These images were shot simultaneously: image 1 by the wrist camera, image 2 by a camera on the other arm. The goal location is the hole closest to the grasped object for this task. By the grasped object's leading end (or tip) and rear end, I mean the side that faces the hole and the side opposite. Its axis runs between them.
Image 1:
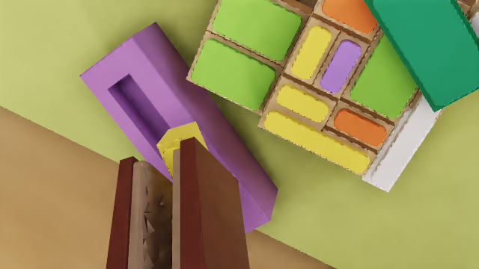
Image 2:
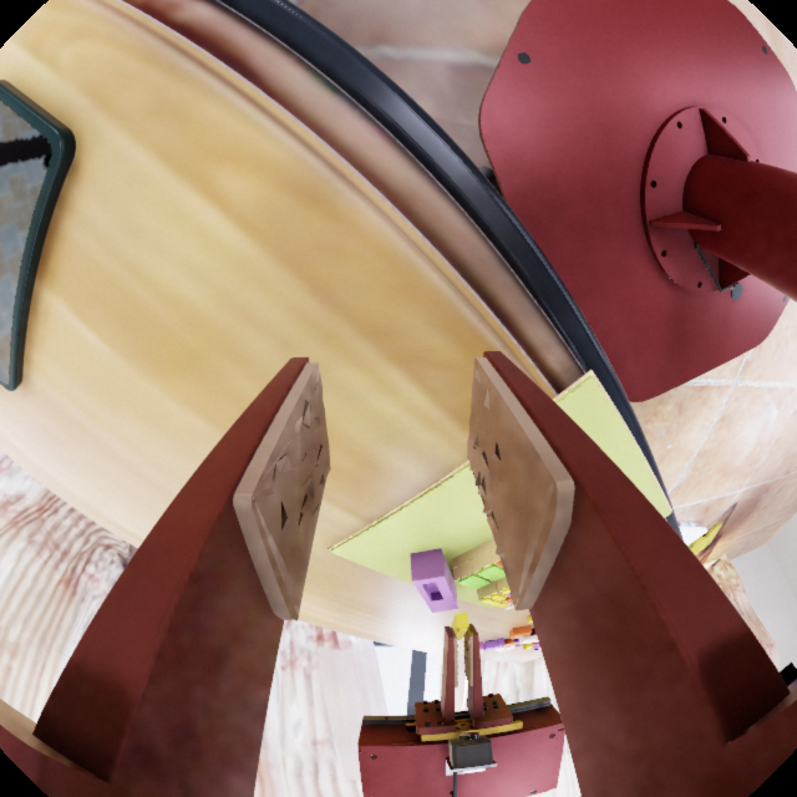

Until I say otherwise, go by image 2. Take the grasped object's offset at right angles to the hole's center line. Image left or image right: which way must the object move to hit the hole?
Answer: Image left

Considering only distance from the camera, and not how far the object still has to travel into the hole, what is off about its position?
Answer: It is too far from the camera

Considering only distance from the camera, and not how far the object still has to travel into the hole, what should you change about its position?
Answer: Move it closer to the camera

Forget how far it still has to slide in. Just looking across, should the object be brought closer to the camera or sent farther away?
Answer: closer
